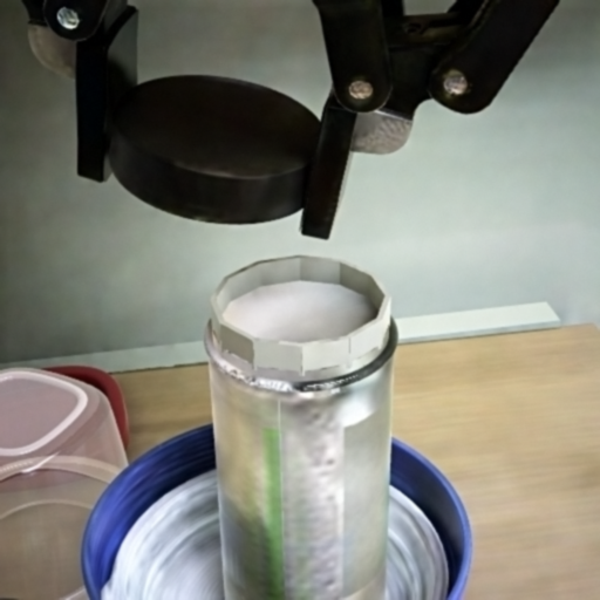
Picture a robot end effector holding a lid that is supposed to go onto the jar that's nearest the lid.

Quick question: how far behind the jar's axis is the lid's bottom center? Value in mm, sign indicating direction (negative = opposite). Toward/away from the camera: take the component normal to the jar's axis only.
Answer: 9.9

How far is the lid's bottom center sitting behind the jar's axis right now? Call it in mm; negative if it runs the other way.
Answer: 9.9

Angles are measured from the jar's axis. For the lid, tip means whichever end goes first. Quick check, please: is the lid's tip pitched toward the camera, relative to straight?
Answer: No

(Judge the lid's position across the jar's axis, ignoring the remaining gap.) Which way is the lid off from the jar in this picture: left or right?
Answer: left

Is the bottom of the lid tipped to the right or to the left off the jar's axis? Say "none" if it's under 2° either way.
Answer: Left
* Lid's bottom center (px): (215, 167)
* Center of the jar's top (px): (300, 297)
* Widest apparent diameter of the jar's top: 178 px
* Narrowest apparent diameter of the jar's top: 90 px
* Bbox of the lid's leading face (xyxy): [109, 117, 319, 225]
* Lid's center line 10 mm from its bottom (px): (220, 129)
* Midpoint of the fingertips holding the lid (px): (212, 197)
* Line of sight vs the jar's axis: 60°
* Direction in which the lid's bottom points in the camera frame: [-0.16, 0.80, 0.58]
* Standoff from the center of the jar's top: 31.1 mm
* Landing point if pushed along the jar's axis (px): (222, 281)
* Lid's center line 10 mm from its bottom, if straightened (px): (212, 127)
